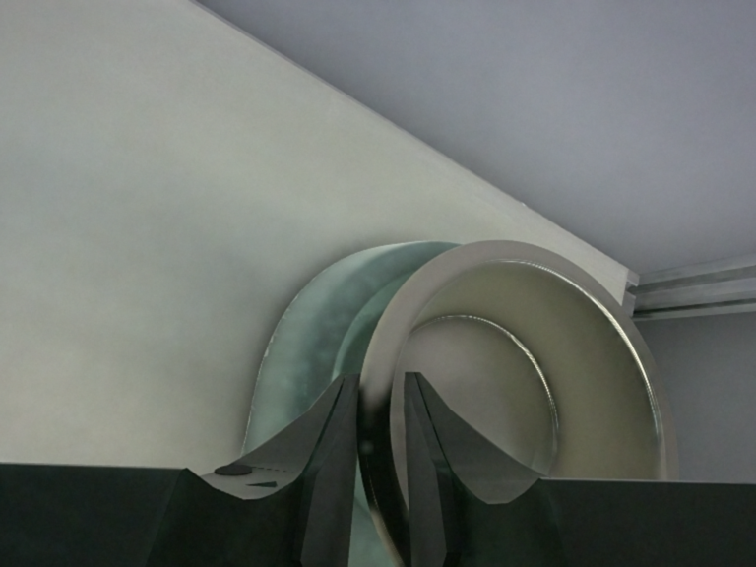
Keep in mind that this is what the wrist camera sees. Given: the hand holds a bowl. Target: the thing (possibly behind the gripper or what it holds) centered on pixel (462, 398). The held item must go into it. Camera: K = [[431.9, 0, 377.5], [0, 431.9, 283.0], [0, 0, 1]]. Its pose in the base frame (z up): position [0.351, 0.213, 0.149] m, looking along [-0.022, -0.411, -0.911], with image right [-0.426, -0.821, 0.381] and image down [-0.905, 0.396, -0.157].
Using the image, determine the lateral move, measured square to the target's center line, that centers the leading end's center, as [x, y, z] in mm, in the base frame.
[7.0, -5.1, 0.0]
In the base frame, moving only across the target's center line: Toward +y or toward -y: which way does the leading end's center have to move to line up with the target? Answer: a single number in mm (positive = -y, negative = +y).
5.1
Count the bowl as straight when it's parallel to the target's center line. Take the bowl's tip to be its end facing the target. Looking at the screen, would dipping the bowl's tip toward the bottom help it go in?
No
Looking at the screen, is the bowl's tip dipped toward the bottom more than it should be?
Yes
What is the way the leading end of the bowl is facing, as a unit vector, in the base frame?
[-0.11, 0.06, -0.99]
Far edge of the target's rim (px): [567, 420]
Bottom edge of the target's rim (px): [441, 552]
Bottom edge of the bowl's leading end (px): [463, 547]
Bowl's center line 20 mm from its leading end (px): [499, 421]
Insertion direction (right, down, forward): [-0.38, 0.16, 0.91]
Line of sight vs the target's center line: 33 degrees
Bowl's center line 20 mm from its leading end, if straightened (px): [500, 428]
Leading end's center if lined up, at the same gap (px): [472, 400]
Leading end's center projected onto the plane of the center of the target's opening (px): [460, 418]
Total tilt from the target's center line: 7 degrees
